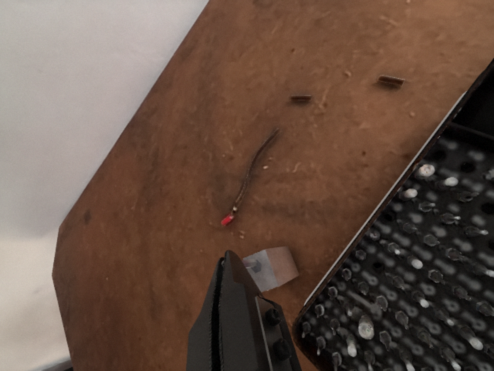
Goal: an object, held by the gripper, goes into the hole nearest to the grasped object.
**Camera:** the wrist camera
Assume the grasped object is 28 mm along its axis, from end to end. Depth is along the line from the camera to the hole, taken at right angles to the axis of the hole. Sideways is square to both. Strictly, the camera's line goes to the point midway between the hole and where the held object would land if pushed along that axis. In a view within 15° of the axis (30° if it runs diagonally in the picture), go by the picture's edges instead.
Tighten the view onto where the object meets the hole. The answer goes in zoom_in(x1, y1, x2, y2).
zoom_in(200, 200, 300, 300)
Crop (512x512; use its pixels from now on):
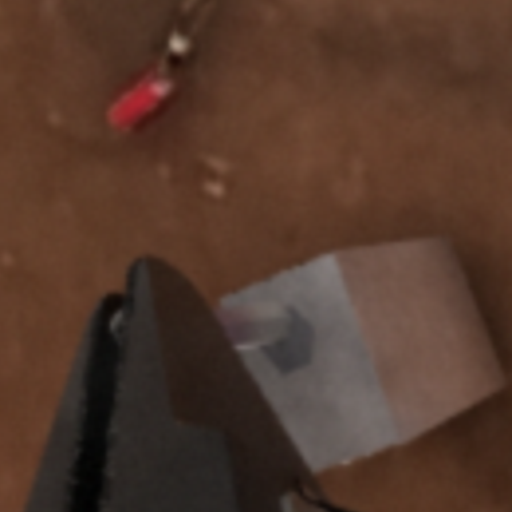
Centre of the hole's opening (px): [286, 338]
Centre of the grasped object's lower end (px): [273, 322]
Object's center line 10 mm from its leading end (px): [230, 328]
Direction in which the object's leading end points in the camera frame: [0.47, 0.23, 0.85]
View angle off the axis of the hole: 27°
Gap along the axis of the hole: 2 mm
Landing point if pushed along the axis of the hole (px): [282, 320]
